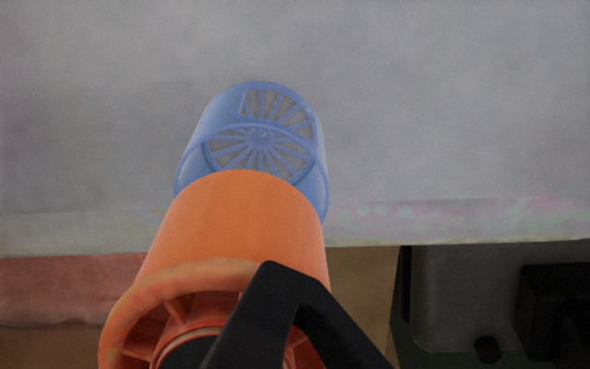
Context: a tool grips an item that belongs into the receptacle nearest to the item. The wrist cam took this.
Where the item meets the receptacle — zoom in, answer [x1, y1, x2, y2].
[60, 49, 380, 369]
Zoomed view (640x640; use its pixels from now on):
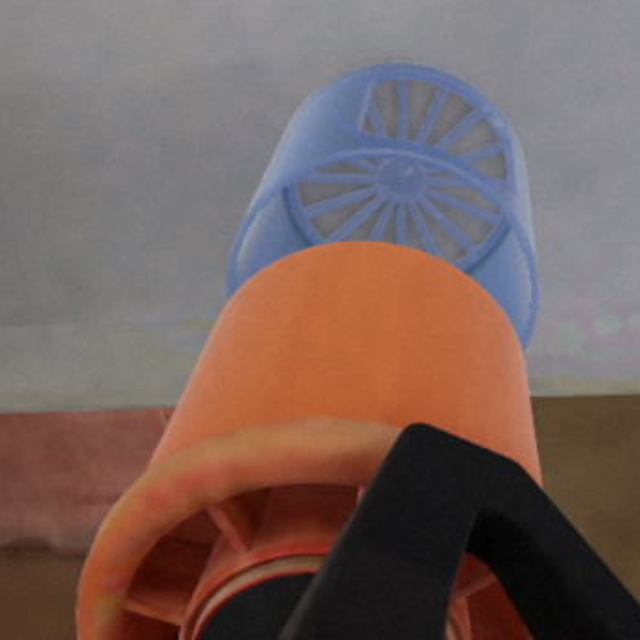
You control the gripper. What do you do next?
Shift the item 2.1 mm farther from the camera. Then push it straight in.
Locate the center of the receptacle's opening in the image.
[382, 295]
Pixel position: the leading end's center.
[366, 382]
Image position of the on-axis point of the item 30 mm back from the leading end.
[348, 506]
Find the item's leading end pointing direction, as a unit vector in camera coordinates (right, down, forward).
[0.00, -0.47, 0.88]
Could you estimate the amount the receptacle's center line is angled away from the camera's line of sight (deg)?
29°
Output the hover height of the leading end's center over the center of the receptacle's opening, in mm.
32.4 mm
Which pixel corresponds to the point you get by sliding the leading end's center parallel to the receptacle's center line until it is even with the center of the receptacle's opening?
[382, 285]
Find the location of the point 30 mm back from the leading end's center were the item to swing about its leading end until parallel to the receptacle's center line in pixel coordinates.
[346, 504]
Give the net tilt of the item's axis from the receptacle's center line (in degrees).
1°
